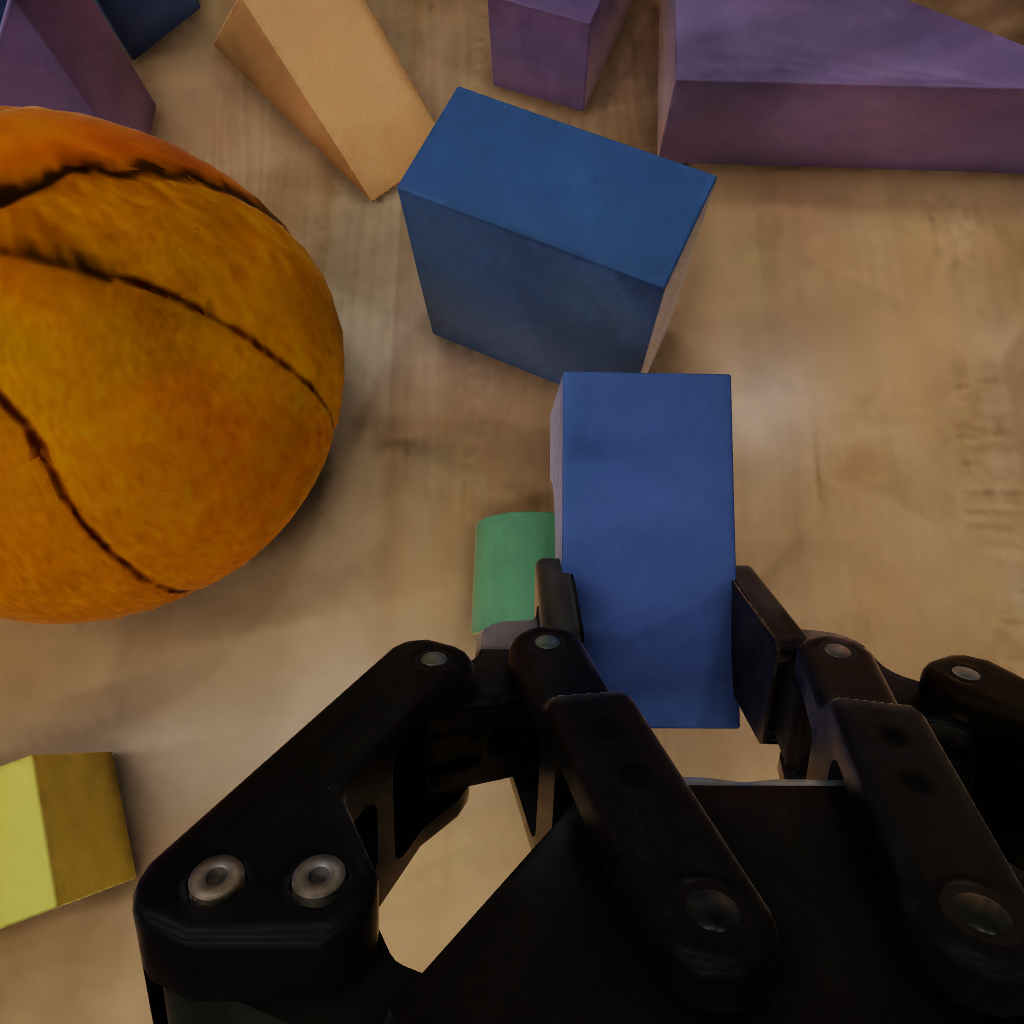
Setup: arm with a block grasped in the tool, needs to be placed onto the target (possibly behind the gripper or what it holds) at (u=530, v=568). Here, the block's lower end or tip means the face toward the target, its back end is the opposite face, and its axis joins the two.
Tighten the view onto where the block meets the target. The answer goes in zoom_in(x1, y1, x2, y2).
zoom_in(340, 310, 780, 750)
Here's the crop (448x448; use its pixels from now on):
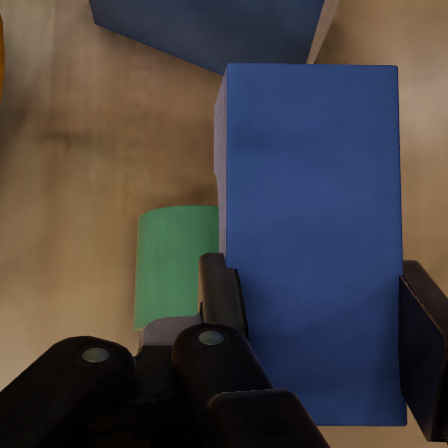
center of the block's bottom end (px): (284, 249)
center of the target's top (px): (193, 262)
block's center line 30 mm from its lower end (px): (308, 242)
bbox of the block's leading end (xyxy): [212, 105, 358, 398]
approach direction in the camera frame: [0.03, 0.29, 0.96]
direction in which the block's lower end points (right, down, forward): [-0.03, 0.11, 0.99]
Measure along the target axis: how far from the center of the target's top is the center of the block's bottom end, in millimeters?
Hard to tell from nearly end-on: roughly 13 to 36 mm. A look from the side would help.
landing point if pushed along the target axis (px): (275, 269)
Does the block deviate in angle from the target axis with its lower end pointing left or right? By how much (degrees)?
left, 3°
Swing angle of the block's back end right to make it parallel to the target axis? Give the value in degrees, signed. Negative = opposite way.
-3
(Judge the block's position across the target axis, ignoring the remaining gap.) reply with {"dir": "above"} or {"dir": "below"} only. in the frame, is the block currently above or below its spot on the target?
{"dir": "below"}
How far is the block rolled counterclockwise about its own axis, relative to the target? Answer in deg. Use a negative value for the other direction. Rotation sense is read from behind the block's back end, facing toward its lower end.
0
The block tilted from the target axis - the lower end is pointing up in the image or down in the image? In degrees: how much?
up, 11°
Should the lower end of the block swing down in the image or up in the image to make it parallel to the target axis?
down
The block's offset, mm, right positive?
23.4 mm
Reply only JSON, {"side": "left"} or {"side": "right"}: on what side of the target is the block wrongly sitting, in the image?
{"side": "right"}
